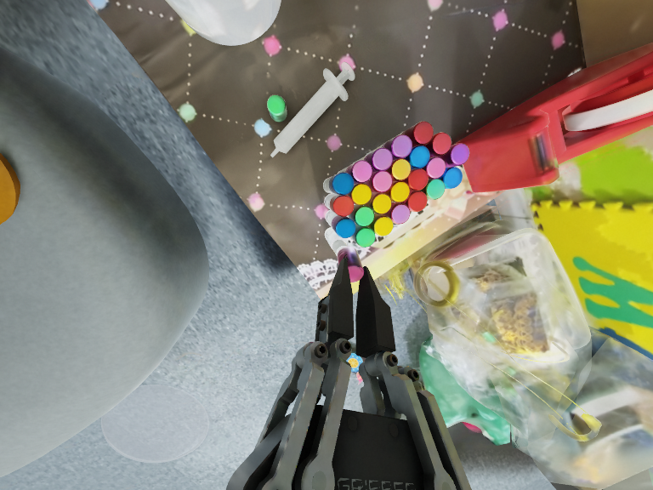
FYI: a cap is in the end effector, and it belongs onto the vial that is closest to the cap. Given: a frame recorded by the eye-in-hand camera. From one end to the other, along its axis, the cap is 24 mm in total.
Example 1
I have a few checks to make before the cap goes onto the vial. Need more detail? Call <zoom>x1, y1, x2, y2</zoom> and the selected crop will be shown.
<zoom>290, 200, 390, 300</zoom>
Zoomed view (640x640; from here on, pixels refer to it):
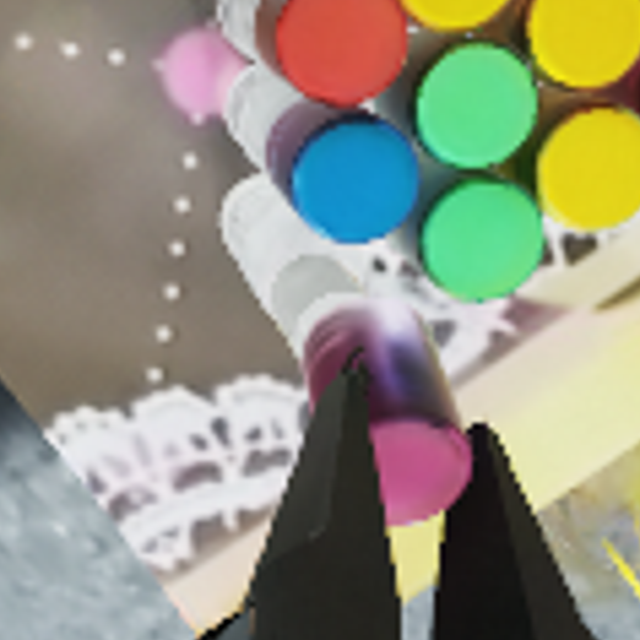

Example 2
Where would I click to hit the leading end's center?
(367,352)

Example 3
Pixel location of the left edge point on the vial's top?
(293,339)

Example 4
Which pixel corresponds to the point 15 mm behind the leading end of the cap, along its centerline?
(387,427)

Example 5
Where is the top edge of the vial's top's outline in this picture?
(343,290)

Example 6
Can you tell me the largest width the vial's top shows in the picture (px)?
97

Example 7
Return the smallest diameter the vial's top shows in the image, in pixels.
91

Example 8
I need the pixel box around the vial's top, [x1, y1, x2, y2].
[294, 290, 389, 384]

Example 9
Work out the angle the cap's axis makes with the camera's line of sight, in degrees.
37

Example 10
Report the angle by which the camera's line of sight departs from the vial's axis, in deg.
20

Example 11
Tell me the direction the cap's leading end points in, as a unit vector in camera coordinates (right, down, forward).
[-0.08, -0.55, 0.83]

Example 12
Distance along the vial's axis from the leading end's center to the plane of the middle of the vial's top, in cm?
0.52 cm

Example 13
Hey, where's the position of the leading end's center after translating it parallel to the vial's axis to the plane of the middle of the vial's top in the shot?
(358,340)

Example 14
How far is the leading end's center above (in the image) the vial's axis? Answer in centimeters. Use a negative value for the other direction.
-0.05

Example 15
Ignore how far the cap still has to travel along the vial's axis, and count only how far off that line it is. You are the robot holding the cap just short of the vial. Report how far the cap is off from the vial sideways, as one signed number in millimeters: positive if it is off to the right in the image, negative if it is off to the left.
+2.2 mm

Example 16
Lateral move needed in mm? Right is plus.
-2.2 mm

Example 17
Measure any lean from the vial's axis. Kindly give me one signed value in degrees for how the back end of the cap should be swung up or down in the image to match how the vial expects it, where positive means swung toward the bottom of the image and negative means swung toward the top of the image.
-19°

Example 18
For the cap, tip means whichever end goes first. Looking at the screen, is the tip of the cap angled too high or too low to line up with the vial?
Too high

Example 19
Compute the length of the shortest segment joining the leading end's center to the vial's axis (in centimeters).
0.22
